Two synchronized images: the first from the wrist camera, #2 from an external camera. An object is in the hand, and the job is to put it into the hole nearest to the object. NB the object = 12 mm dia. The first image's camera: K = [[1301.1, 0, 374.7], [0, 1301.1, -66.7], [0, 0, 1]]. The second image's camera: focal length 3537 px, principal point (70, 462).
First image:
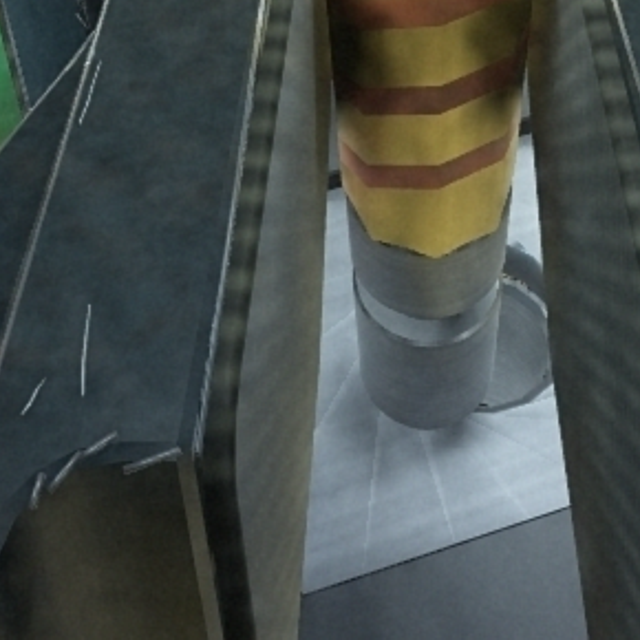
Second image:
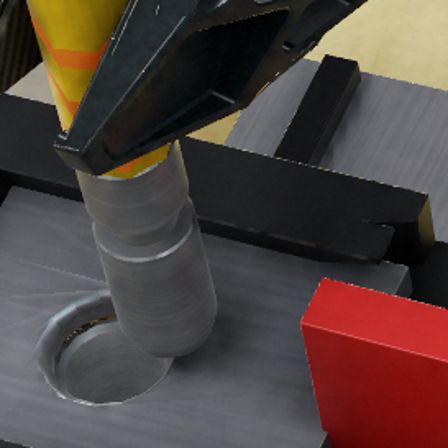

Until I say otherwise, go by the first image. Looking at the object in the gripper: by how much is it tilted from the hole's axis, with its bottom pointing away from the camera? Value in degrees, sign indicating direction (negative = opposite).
0
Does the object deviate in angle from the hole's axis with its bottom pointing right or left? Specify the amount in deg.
1° left
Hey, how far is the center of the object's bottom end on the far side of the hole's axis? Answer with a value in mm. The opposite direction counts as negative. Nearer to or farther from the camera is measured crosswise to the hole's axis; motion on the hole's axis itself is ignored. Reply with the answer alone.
-6.1
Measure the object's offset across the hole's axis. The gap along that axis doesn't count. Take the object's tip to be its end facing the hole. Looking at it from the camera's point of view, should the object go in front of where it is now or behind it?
behind
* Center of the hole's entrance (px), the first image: (480, 323)
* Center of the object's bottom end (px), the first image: (426, 375)
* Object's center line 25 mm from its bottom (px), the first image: (427, 244)
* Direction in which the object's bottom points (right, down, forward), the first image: [0.03, 0.66, 0.75]
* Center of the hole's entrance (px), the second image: (109, 346)
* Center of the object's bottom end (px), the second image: (171, 325)
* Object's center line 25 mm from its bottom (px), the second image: (136, 193)
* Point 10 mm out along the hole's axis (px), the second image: (95, 296)
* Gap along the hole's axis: 1.7 mm
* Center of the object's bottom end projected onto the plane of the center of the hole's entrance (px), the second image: (173, 333)
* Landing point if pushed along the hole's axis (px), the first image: (426, 383)
